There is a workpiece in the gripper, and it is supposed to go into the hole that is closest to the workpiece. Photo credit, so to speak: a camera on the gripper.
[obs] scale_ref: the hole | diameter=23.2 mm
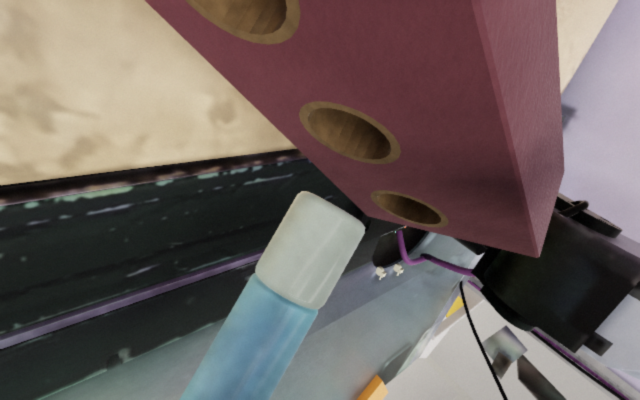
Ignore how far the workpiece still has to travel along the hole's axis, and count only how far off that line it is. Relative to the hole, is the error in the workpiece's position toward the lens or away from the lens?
Away from the lens

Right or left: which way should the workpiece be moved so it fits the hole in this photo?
left

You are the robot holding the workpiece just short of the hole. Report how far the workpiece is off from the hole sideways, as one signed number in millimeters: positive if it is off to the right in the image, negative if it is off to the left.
+4 mm

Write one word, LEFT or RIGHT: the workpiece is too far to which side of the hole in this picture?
RIGHT

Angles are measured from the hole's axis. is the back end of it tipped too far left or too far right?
left

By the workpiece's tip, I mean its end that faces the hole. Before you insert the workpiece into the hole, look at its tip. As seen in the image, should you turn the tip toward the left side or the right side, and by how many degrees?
The left side, 5.4 degrees

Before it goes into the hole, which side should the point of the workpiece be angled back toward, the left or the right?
It should be angled back toward the left.

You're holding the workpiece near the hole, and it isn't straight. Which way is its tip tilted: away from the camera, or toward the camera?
toward

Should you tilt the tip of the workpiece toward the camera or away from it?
away
